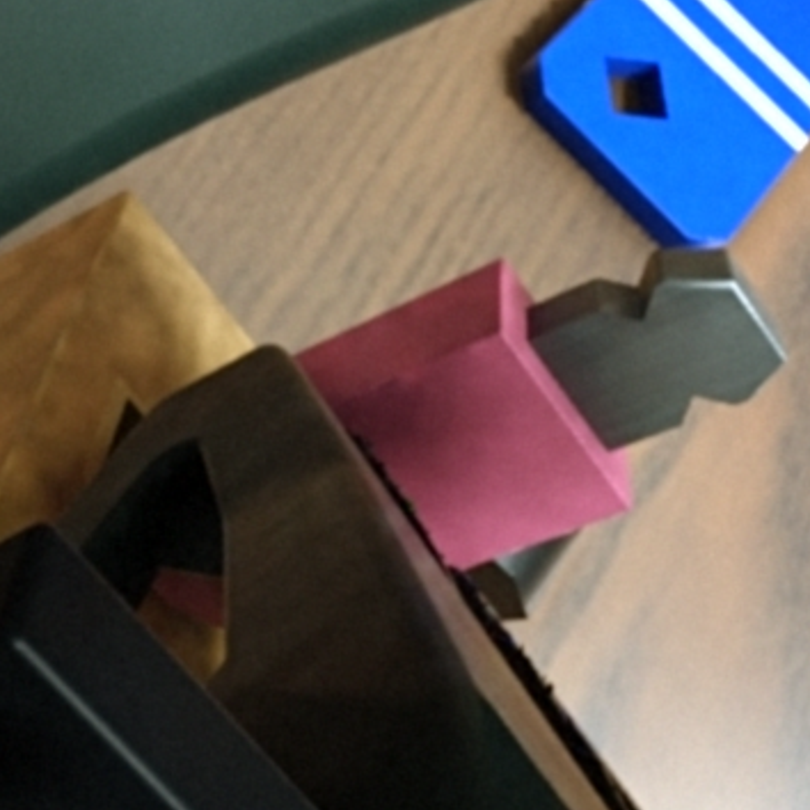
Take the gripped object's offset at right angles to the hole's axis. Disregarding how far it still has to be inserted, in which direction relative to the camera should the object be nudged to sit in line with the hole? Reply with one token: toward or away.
away
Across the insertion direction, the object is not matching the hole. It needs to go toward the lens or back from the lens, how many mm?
Back from the lens, 5.6 mm.
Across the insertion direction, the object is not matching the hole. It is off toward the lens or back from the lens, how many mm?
Toward the lens, 5.6 mm.
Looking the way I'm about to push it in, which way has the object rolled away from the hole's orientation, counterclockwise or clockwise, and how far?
Clockwise, 3°.
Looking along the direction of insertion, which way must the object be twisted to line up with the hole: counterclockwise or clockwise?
counterclockwise
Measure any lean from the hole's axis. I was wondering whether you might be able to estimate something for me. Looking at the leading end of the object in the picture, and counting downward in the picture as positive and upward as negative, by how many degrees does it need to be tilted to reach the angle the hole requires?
-2°
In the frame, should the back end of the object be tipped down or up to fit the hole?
down
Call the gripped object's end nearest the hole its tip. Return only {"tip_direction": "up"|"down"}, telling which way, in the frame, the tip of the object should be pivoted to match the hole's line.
{"tip_direction": "up"}
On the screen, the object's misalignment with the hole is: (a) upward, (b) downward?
(b) downward
